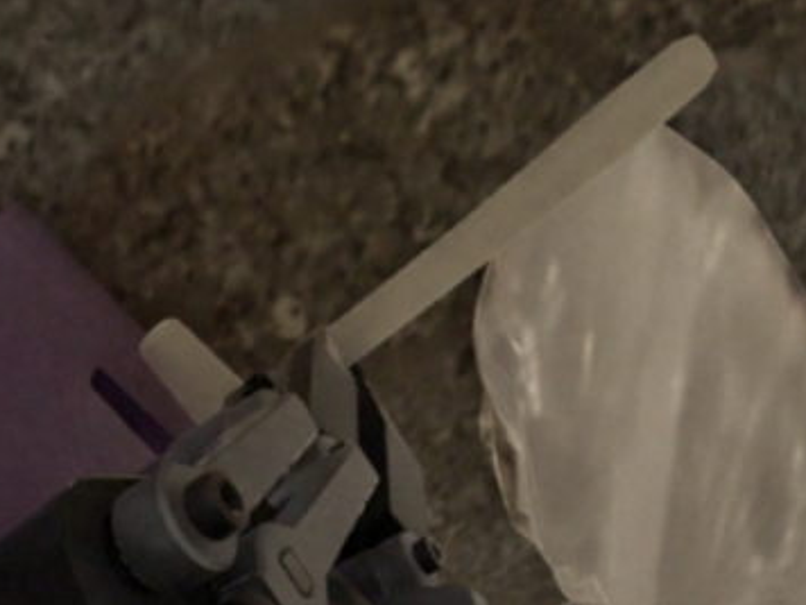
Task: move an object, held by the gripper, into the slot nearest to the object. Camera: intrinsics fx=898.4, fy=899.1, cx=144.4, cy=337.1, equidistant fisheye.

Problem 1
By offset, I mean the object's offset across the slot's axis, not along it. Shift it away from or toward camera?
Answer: Toward
